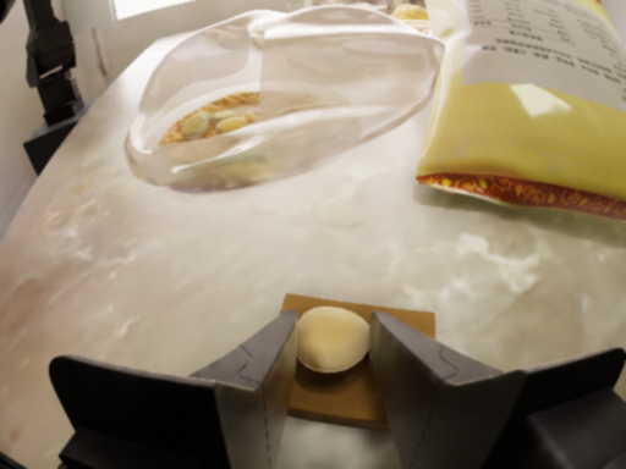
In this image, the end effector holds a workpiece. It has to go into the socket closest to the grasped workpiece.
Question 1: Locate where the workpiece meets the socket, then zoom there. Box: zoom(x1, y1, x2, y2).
zoom(240, 270, 400, 430)
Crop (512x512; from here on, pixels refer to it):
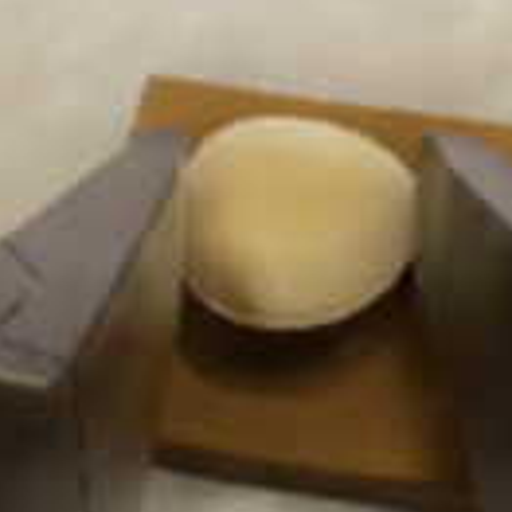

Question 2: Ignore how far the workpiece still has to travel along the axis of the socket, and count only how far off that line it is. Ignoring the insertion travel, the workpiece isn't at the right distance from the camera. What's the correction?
Bring it closer to the camera.

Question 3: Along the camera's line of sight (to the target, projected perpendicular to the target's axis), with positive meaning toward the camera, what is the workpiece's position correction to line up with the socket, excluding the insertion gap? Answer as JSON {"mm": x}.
{"mm": 2.5}

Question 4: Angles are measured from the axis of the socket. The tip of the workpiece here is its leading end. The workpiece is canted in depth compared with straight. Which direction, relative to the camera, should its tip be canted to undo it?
Away from the camera

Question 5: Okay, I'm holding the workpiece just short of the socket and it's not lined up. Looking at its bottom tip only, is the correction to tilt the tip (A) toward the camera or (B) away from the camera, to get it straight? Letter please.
B

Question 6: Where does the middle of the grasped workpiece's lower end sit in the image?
(292, 239)

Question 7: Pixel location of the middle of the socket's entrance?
(286, 273)

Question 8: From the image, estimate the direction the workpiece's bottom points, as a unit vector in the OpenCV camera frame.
[-0.03, 0.83, 0.56]

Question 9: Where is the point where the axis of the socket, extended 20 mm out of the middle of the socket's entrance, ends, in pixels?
(290, 189)

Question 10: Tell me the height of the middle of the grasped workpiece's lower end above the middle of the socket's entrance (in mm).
3.9

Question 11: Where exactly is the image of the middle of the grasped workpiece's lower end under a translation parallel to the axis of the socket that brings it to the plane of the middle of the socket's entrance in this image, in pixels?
(292, 254)
